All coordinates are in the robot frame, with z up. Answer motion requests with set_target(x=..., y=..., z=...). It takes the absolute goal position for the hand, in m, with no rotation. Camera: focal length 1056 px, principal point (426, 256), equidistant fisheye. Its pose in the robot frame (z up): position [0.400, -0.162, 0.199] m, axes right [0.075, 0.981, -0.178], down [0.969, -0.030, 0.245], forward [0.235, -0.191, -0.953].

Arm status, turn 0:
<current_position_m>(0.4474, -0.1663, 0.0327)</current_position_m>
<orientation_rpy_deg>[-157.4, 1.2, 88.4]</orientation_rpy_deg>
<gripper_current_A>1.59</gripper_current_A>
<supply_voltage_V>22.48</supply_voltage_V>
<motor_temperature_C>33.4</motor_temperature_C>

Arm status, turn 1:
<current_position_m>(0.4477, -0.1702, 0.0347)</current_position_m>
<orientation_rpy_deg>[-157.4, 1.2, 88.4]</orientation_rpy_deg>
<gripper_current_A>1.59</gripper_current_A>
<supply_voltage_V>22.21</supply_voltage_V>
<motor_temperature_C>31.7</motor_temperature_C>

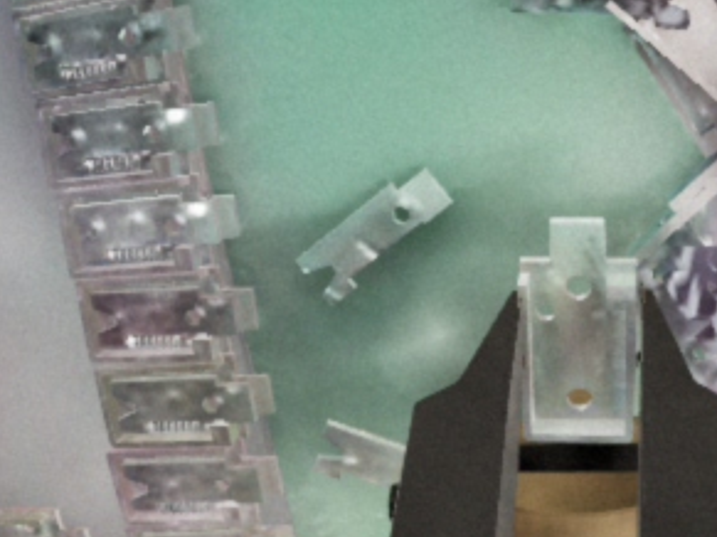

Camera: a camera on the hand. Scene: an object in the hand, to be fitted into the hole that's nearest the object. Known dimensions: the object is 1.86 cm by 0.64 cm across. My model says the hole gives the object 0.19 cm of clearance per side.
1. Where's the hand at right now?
(0.4477, -0.1702, 0.0347)
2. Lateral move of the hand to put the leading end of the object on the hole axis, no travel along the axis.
set_target(x=0.4477, y=-0.1699, z=0.0354)
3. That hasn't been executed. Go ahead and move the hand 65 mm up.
set_target(x=0.4477, y=-0.1702, z=0.0997)
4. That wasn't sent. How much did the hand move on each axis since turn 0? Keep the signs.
(0.0003, -0.0039, 0.0020)
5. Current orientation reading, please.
[-157.4, 1.2, 88.4]
